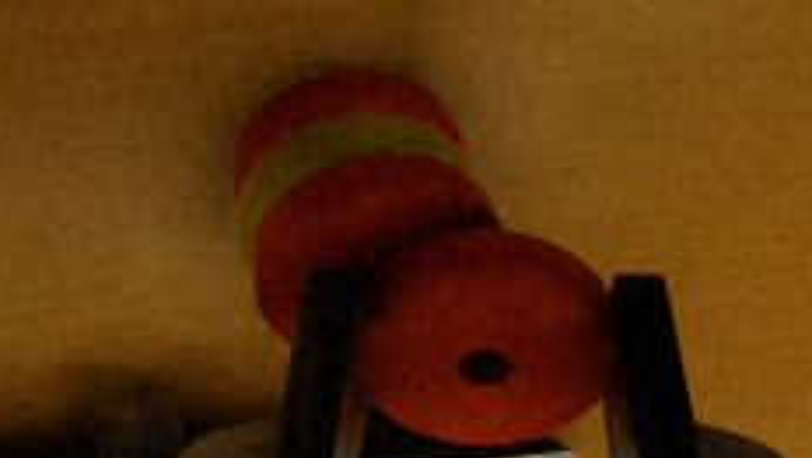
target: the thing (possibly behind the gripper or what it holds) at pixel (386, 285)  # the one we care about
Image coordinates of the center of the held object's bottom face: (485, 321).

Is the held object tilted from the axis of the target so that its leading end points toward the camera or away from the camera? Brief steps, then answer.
If it were straight, the held object would be seen about 53° from end-on
It's seen about 46° from end-on
Its tail end leans 53 - 46 = 7° toward the camera, so its leading end points away from the camera
=> away
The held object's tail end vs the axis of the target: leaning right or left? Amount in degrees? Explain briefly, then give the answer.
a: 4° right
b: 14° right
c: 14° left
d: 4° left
Leading end at (485, 321)
10 mm back along its center line: (485, 372)
If it were straight, that would be at (503, 374)
The difference has a component of 16.7 px left
At about 7.08 px/mm, that's 16.7 / 7.08 = 2.4 mm
Its tail end leans asin(2.4 / 10) = 14° that way, so its leading end points right
=> c
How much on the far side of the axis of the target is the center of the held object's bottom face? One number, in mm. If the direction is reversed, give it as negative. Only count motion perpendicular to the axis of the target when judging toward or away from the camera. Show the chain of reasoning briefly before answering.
Leading end at (485, 321), target at (386, 285)
Gap along the axis ≈ 7.5 mm
Pushed straight on, it lands at (472, 283)
Its miss has a component of 22.6 px away from the camera
Scale that way ≈ 4.25 px/mm
Offset = 22.6 / 4.25 = 5.3 mm
=> 5.3
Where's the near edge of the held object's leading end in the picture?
(465, 224)
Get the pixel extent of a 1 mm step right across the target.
6.8
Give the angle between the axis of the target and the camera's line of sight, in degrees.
50
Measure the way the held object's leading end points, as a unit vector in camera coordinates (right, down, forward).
[0.00, -0.69, 0.72]
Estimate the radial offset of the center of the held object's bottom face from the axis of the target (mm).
13.5
